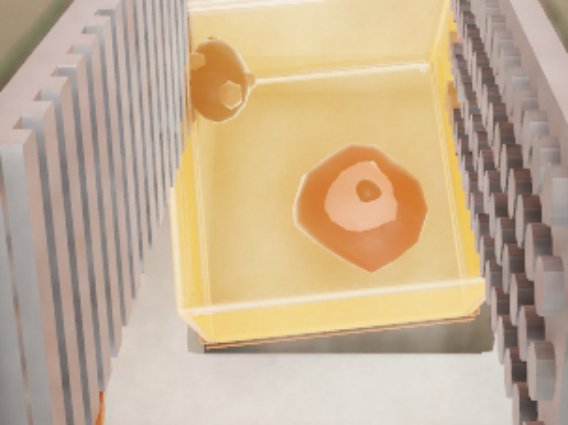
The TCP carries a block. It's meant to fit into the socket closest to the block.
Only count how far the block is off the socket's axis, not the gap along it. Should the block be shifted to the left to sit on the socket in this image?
No
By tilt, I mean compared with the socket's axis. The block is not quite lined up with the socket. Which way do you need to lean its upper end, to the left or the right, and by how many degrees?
To the left, 4°
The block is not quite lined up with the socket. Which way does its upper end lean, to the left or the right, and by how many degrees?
To the right, 4°
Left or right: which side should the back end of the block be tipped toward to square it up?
Left
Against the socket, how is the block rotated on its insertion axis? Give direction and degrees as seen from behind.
Anticlockwise 7°
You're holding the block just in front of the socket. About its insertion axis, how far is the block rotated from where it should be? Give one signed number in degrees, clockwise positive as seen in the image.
-7°
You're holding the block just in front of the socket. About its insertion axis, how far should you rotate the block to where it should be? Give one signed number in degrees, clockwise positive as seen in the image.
+7°
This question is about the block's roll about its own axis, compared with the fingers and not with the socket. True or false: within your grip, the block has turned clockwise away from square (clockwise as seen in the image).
False
